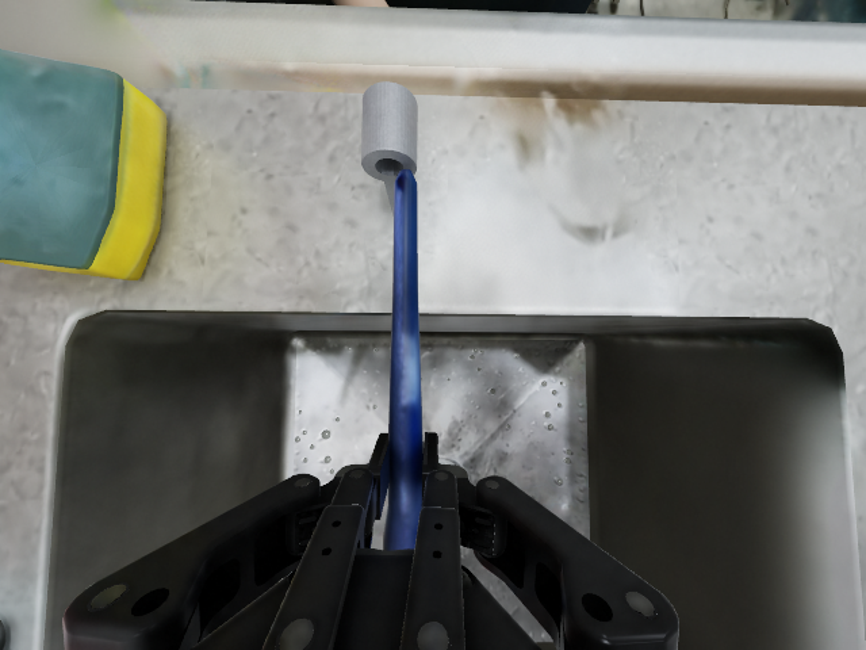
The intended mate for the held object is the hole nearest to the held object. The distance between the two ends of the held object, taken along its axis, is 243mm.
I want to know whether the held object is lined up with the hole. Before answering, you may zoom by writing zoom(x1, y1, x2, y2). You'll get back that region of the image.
zoom(340, 130, 480, 270)
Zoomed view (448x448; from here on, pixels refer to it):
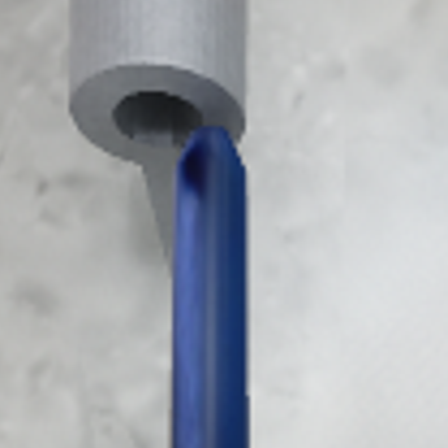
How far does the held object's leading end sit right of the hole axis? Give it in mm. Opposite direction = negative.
6.9
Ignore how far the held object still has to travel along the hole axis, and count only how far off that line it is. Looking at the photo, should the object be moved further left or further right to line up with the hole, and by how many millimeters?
Further left, 6.9 mm
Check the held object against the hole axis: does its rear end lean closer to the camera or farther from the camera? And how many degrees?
Farther, 13°
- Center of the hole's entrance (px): (158, 120)
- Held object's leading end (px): (210, 133)
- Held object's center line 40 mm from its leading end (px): (210, 441)
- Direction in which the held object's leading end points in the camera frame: [0.01, -0.99, -0.17]
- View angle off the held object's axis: 72°
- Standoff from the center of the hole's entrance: 1.7 mm
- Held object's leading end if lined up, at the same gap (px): (158, 132)
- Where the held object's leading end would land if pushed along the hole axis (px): (210, 121)
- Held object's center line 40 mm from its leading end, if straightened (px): (207, 431)
